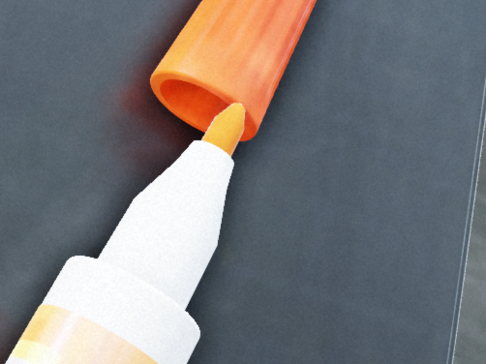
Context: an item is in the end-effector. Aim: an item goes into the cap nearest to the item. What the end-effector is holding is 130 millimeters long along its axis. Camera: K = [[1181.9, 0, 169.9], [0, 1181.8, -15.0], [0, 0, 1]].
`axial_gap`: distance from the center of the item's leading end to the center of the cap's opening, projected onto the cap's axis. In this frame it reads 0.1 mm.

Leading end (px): (240, 103)
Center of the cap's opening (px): (201, 107)
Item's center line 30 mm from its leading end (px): (111, 338)
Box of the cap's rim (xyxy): [160, 79, 244, 135]
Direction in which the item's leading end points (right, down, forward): [0.47, -0.76, 0.45]
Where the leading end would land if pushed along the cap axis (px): (241, 102)
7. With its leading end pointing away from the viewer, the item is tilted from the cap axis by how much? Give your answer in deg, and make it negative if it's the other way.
+0.8
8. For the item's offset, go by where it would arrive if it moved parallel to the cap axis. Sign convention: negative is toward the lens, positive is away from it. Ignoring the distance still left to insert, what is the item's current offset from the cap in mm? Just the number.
-7.4
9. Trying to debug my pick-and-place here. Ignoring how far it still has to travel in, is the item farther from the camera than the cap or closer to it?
Closer
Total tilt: 0.8°
